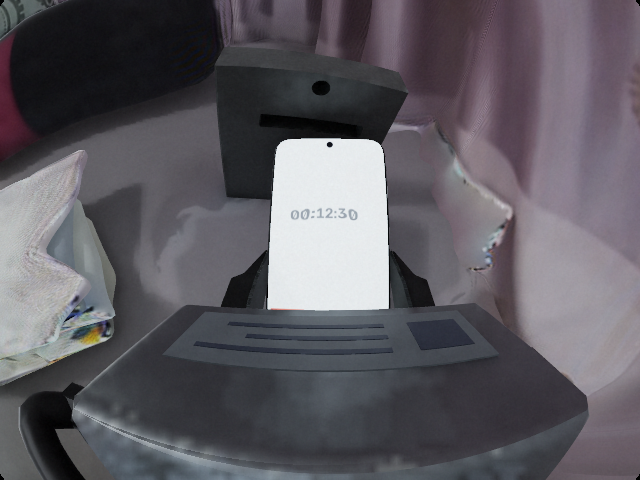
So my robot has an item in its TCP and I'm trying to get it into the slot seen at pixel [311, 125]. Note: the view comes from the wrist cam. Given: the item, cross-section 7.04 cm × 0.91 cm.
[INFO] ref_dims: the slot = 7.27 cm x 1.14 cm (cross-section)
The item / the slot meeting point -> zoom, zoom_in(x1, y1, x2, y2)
zoom_in(130, 20, 430, 320)
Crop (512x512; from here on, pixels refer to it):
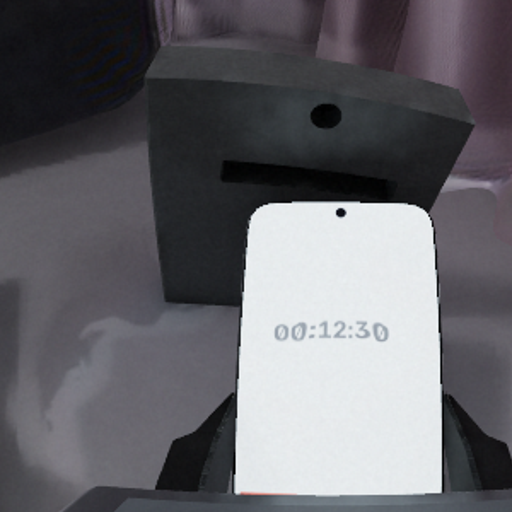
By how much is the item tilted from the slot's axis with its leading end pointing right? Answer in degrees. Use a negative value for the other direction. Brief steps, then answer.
Leading end at [340, 205]
50 mm back along its center line: [340, 330]
If it were straight, that would be at [350, 313]
The difference has a component of 10.4 px left
At about 3.0 px/mm, that's 10.4 / 3.0 = 3.5 mm
Its tail end leans asin(3.5 / 50) = 4° that way, so its leading end points right
So: +4
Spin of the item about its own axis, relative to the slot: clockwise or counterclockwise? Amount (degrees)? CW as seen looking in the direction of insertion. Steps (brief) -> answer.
Across its leading end, its midline runs from [263, 206] to [418, 207]
Matched to the slot, that would run from [263, 196] to [413, 216]
So it's rolled about 14° counterclockwise
So: Counterclockwise, 14°
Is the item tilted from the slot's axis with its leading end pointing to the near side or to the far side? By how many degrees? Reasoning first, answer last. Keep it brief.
Leading end at [340, 205]
50 mm back along its center line: [340, 330]
If it were straight, that would be at [350, 313]
The difference has a component of 21.5 px to the far side
At about 1.6 px/mm, that's 21.5 / 1.6 = 13.4 mm
Its tail end leans asin(13.4 / 50) = 16° that way, so its leading end points to the near side
So: Near side, 16°
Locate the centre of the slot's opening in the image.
[310, 179]
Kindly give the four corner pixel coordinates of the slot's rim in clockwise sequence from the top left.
[220, 160], [399, 182], [391, 201], [219, 181]
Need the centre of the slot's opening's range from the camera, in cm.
19.4 cm
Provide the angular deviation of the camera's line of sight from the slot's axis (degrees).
40°
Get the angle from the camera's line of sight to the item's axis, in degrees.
59°
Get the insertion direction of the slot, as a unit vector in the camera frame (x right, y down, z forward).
[-0.04, -0.90, 0.44]
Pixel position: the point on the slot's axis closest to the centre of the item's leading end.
[310, 206]
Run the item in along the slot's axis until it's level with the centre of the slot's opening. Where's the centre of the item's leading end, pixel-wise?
[338, 178]
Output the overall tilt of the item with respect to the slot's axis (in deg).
16°
